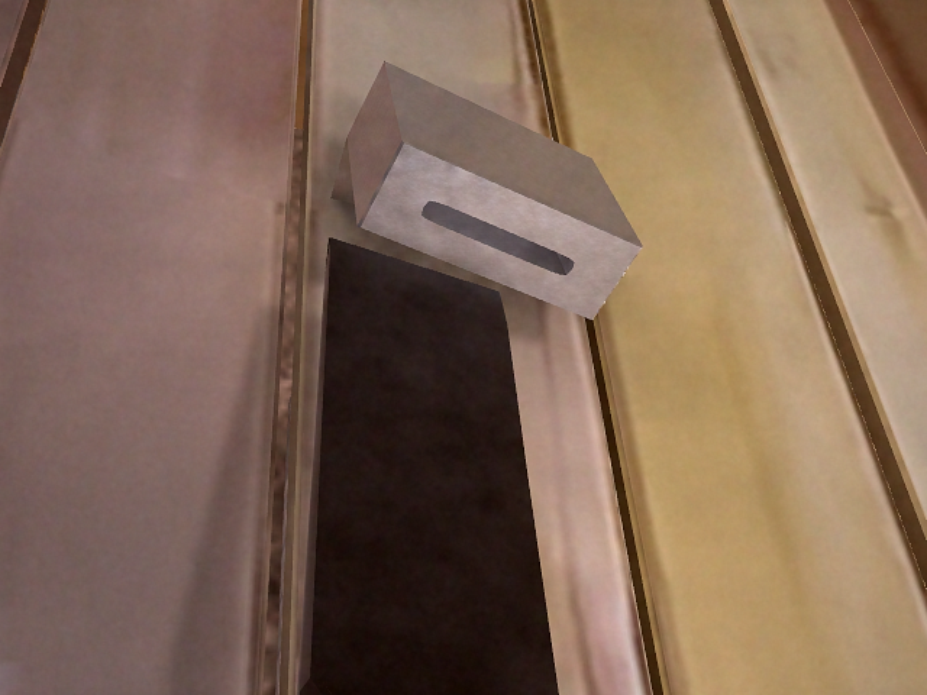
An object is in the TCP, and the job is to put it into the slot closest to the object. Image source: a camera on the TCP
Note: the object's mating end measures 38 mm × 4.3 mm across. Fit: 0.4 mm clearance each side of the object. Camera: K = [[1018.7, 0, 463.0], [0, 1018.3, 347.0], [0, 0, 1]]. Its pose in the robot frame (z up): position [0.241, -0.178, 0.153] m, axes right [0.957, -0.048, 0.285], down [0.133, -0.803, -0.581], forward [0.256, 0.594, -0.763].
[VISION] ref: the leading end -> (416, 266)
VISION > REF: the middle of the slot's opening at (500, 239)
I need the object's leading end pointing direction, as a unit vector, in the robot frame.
[0.07, 0.95, -0.29]
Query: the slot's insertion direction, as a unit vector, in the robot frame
[0.00, 0.94, -0.33]
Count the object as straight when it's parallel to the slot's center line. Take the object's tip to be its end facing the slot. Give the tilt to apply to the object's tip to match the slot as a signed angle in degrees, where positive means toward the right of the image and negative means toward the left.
-5°
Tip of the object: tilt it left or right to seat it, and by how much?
Left by 5°
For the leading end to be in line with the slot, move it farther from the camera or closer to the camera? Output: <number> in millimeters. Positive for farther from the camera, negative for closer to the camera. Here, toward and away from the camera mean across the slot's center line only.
8
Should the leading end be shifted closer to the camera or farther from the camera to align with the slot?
farther
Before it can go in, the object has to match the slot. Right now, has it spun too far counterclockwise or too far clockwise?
counterclockwise
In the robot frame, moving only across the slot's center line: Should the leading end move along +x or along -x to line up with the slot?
+x
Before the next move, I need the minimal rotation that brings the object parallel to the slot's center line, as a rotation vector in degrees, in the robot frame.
[-2, 1, 4]
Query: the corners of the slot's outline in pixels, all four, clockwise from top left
(428, 197), (577, 260), (566, 277), (418, 216)
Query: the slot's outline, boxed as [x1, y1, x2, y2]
[418, 197, 577, 277]
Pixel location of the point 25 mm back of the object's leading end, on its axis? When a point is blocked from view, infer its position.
(419, 335)
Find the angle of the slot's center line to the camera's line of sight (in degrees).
31
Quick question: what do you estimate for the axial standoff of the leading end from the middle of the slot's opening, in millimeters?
15
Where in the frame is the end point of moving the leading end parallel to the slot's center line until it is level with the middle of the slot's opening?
(409, 230)
